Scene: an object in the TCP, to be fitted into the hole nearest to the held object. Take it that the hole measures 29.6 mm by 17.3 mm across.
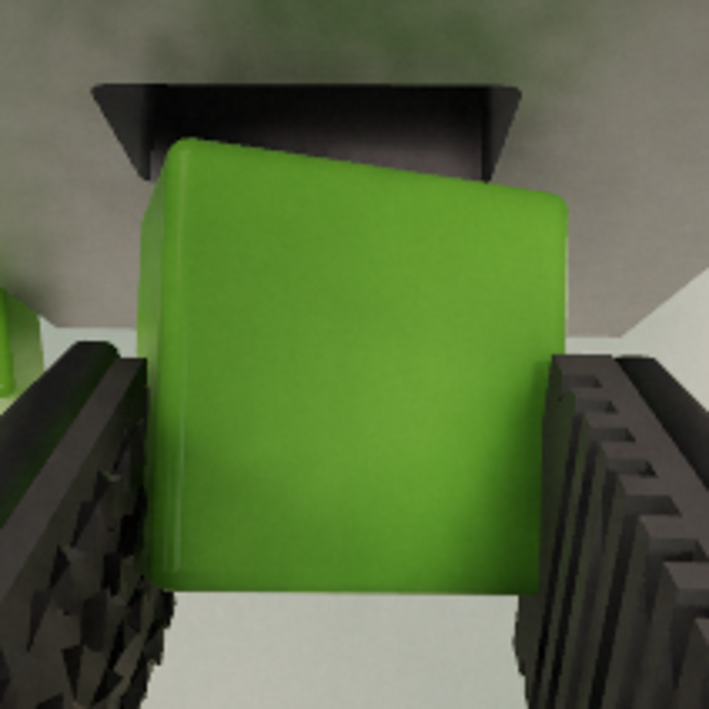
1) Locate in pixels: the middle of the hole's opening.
[309, 140]

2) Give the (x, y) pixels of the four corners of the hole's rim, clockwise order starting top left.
[85, 83], [525, 85], [488, 186], [143, 183]

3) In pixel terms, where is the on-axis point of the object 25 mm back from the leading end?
[335, 534]

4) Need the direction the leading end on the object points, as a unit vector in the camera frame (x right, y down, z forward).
[0.03, -1.00, 0.05]

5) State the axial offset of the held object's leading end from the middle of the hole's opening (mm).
4.9 mm

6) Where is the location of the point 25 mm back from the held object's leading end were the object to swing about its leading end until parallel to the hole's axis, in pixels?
[338, 534]

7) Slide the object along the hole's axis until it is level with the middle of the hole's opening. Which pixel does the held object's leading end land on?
[348, 137]

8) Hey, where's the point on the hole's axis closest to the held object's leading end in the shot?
[307, 203]

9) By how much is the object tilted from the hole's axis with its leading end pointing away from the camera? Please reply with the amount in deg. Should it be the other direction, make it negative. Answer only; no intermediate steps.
-1

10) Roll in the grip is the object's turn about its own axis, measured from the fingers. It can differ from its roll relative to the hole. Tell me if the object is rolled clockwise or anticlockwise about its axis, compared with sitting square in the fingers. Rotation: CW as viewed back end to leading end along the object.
clockwise

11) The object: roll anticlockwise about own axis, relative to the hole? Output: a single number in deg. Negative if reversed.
-19

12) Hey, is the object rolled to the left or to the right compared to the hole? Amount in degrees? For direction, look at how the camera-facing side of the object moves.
right, 19°
